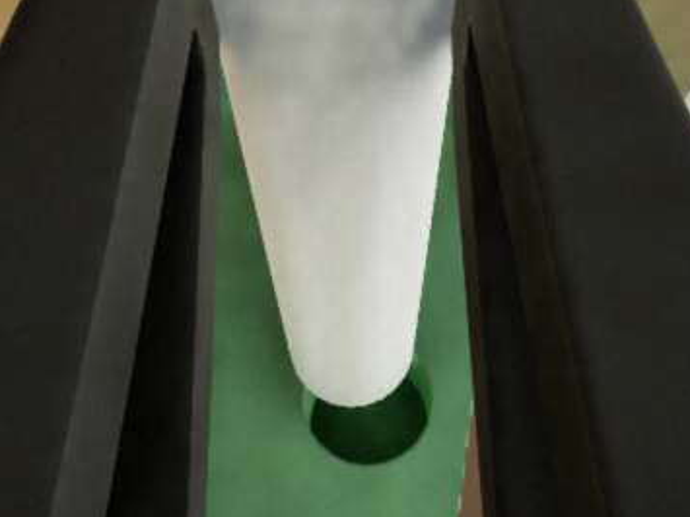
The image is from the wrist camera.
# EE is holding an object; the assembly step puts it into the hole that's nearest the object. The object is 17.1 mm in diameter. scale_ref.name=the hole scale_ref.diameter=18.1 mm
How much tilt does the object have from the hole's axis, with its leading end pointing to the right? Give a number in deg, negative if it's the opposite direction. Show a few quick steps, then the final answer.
Leading end at [351, 344]
50 mm back along its center line: [347, 237]
If it were straight, that would be at [342, 246]
The difference has a component of 4.9 px to the right
At about 9.48 px/mm, that's 4.9 / 9.48 = 0.5 mm
Its rear end leans asin(0.5 / 50) = 1° that way, so its leading end points to the left
Answer: -1
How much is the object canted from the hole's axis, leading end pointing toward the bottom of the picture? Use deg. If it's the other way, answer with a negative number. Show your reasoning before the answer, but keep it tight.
Leading end at [351, 344]
50 mm back along its center line: [347, 237]
If it were straight, that would be at [342, 246]
The difference has a component of 8.6 px toward the top of the picture
At about 9.18 px/mm, that's 8.6 / 9.18 = 0.9 mm
Its rear end leans asin(0.9 / 50) = 1° that way, so its leading end points toward the bottom of the picture
Answer: 1
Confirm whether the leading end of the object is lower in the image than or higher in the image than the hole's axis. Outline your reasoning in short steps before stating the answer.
Leading end at [351, 344], hole at [367, 397]
Gap along the axis ≈ 4.2 mm
Pushed straight in, it lands at [352, 350]
Its miss has a component of 47.2 px toward the top of the picture
Scale that way ≈ 7.13 px/mm
Offset = 47.2 / 7.13 = 6.6 mm
Answer: Higher
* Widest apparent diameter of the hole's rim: 132 px
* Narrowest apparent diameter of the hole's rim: 129 px
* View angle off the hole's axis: 10 degrees
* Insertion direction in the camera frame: [-0.01, 0.39, 0.92]
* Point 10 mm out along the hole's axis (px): [366, 385]
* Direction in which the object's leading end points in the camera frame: [-0.02, 0.41, 0.91]
